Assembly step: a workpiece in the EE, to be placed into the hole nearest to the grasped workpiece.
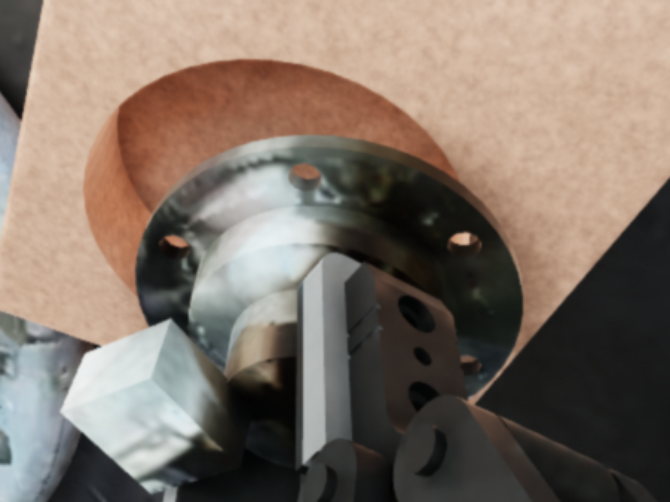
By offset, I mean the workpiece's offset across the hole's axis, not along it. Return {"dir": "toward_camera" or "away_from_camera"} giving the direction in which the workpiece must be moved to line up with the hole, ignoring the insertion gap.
{"dir": "toward_camera"}

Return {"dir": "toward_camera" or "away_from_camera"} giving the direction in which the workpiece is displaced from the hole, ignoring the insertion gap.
{"dir": "away_from_camera"}

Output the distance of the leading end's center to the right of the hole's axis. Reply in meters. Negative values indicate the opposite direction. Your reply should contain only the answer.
0.0125

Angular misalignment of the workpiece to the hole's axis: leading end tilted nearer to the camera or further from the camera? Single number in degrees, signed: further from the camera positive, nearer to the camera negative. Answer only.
2

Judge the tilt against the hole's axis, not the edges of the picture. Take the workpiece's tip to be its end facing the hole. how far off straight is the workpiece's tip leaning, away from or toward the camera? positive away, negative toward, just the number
+2°

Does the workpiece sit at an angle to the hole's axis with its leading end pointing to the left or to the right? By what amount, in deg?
0 deg
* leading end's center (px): [326, 292]
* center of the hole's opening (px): [271, 229]
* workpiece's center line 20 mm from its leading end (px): [312, 373]
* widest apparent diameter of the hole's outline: 392 px
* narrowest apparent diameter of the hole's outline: 291 px
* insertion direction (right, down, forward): [0.16, -0.66, 0.73]
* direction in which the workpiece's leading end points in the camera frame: [0.15, -0.63, 0.76]
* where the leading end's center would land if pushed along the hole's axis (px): [332, 254]
